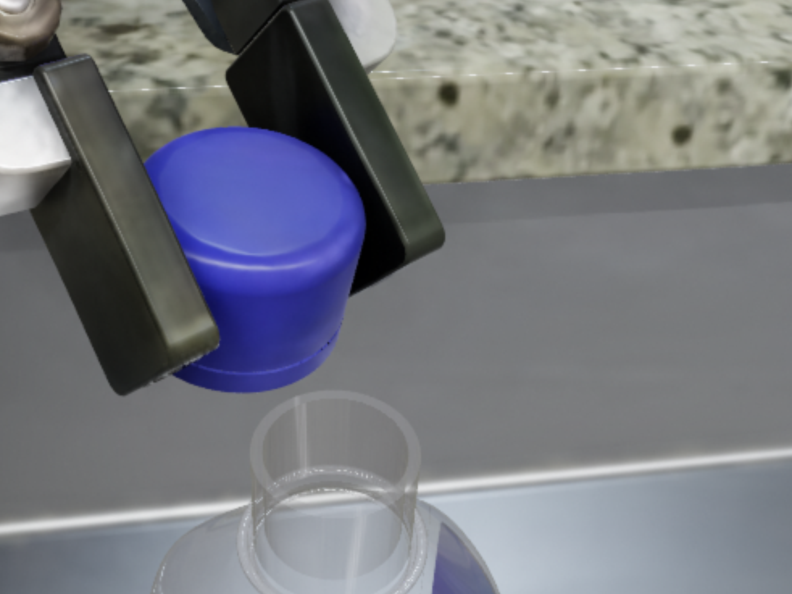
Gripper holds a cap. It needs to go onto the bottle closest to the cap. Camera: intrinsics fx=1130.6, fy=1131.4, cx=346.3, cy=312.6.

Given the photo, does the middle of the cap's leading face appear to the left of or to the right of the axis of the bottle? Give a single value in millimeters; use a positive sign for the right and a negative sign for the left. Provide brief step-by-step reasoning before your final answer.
Lower end at (234, 310), bottle at (335, 450)
Gap along the axis ≈ 21.2 mm
Pushed straight on, it lands at (237, 416)
Its miss has a component of 98.0 px to the left
Scale that way ≈ 6.7 px/mm
Offset = 98.0 / 6.7 = 14.6 mm
Answer: -14.6

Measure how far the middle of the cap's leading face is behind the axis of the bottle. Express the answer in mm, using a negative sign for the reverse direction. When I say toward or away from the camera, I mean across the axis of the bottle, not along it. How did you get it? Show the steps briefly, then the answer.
Lower end at (234, 310), bottle at (335, 450)
Gap along the axis ≈ 21.2 mm
Pushed straight on, it lands at (237, 416)
Its miss has a component of 34.1 px away from the viewer
Scale that way ≈ 4.94 px/mm
Offset = 34.1 / 4.94 = 6.9 mm
Answer: +6.9

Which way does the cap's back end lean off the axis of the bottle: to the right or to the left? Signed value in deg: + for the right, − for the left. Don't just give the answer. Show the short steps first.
Lower end at (234, 310)
20 mm back along its center line: (249, 202)
If it were straight, that would be at (229, 192)
The difference has a component of 20.3 px to the right
At about 7.9 px/mm, that's 20.3 / 7.9 = 2.6 mm
Its back end leans asin(2.6 / 20) = 7° that way, so its lower end points to the left
Answer: +7

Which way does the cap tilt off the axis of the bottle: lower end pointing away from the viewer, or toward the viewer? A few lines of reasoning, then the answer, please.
If it were straight, the cap would be seen about 49° from end-on
It's seen about 44° from end-on
Its back end leans 49 - 44 = 5° toward the viewer, so its lower end points away from the viewer
Answer: away
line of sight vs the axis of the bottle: 42 degrees
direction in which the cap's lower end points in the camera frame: [-0.17, 0.68, 0.71]
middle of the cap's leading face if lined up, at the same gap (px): (340, 345)
